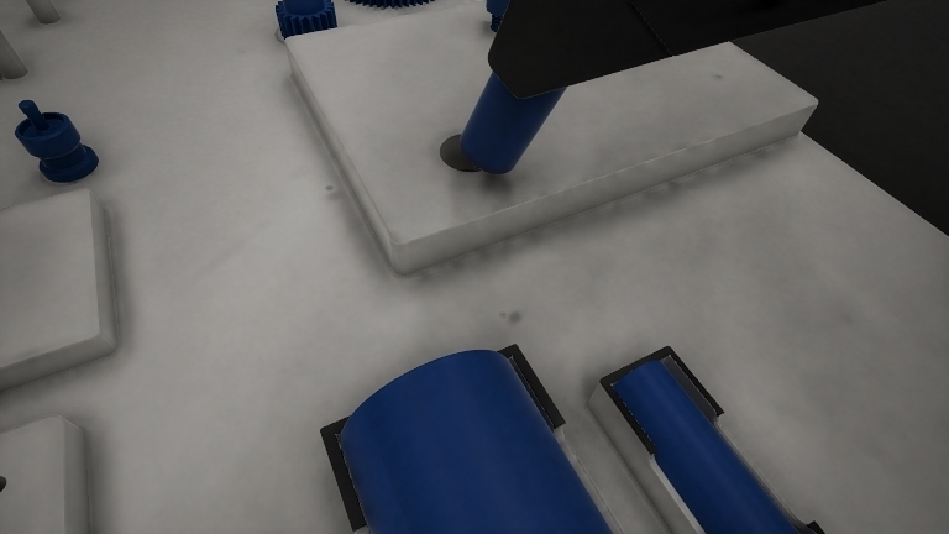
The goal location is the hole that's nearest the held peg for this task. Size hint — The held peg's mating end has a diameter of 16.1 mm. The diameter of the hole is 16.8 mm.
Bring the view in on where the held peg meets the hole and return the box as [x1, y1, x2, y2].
[400, 40, 580, 220]
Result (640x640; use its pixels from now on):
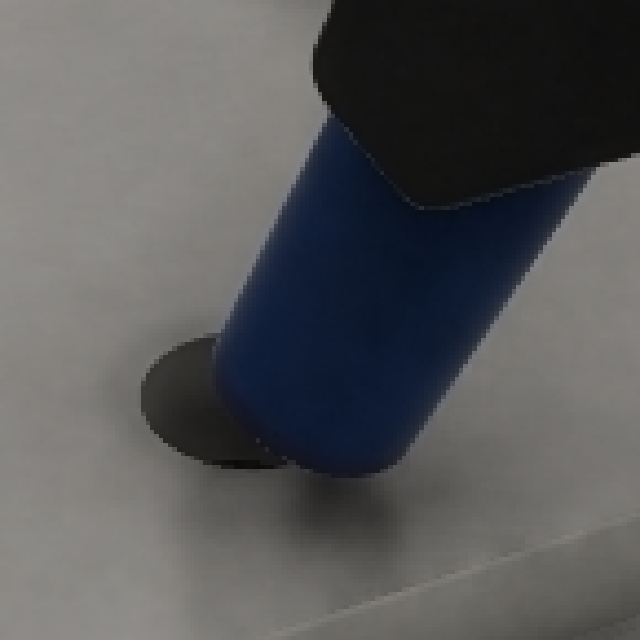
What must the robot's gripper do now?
Swing the held peg's top 19 deg left and 6 deg farther from the camera, pivoting on its bottom. Move the held peg 4.9 mm left and 8.5 mm farther from the camera. Then slide it straight in.
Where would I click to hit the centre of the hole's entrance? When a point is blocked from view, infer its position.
(247, 397)
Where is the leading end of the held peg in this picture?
(312, 395)
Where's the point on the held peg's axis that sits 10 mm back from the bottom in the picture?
(369, 298)
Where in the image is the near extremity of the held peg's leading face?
(305, 475)
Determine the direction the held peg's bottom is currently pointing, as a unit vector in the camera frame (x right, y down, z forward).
[-0.37, 0.49, 0.79]
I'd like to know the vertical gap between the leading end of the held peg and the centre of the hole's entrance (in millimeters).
7.3
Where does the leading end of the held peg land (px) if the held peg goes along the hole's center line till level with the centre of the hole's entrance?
(306, 472)
